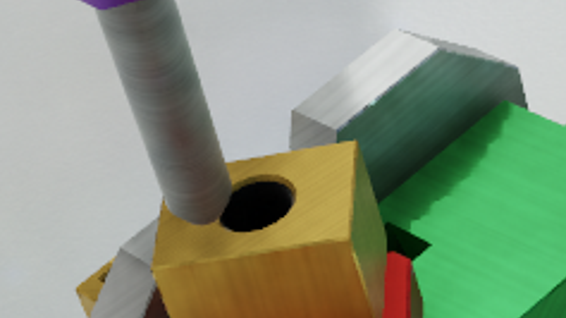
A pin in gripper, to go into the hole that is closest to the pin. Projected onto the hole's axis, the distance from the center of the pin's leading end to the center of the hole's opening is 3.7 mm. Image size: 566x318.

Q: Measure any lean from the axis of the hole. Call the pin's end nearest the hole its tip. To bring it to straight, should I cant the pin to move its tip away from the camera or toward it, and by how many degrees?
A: Tip toward the camera, 22°
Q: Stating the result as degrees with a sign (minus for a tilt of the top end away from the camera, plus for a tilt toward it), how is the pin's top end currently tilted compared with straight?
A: +22°
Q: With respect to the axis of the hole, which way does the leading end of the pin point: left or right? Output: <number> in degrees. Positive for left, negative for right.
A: 1
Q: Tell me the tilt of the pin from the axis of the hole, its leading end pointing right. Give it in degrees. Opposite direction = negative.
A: -1
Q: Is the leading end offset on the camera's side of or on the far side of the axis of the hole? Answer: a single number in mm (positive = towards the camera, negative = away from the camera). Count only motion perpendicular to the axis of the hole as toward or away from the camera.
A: 2.0
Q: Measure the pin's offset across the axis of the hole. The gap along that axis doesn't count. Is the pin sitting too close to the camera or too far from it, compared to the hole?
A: Too close
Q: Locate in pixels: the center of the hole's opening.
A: (254, 203)
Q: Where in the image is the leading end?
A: (203, 206)
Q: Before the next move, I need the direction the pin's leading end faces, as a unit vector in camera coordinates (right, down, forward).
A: [0.21, 0.39, 0.90]
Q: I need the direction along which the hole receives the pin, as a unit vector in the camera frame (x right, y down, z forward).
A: [0.31, 0.68, 0.66]
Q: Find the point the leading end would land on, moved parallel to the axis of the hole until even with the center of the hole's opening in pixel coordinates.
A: (211, 230)
